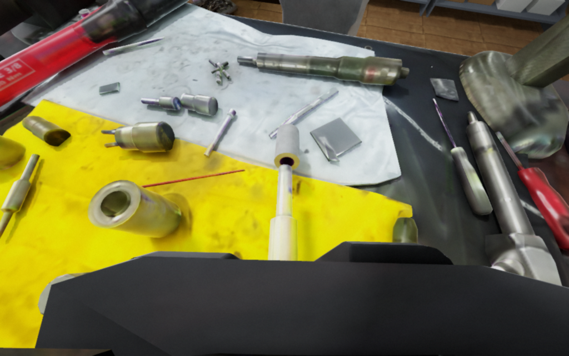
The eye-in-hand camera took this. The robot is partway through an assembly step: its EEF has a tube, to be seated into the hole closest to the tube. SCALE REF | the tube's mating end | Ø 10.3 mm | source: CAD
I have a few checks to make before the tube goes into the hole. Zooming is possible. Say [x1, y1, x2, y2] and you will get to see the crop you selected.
[230, 120, 330, 220]
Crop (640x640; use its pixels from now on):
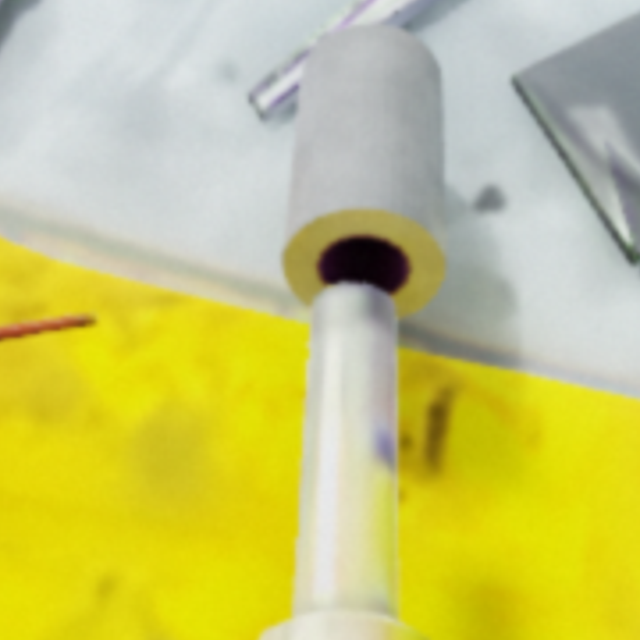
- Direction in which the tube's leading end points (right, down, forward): [0.02, -0.86, 0.51]
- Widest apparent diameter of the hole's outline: 86 px
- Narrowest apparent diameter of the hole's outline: 61 px
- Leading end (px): [353, 303]
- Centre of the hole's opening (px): [363, 269]
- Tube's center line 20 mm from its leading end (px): [349, 455]
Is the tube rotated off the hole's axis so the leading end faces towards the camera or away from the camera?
Towards
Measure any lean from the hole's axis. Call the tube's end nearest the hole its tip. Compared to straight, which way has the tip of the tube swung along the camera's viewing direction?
Toward the camera
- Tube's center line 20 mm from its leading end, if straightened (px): [347, 440]
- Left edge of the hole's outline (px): [319, 267]
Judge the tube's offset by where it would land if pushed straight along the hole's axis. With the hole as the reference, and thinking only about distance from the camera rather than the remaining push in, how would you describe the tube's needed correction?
Further from the camera
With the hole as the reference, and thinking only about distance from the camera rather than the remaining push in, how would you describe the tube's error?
Closer to the camera than the target
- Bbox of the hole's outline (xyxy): [320, 237, 407, 298]
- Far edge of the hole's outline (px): [362, 299]
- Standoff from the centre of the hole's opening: 10.7 mm
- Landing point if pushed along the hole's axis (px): [356, 240]
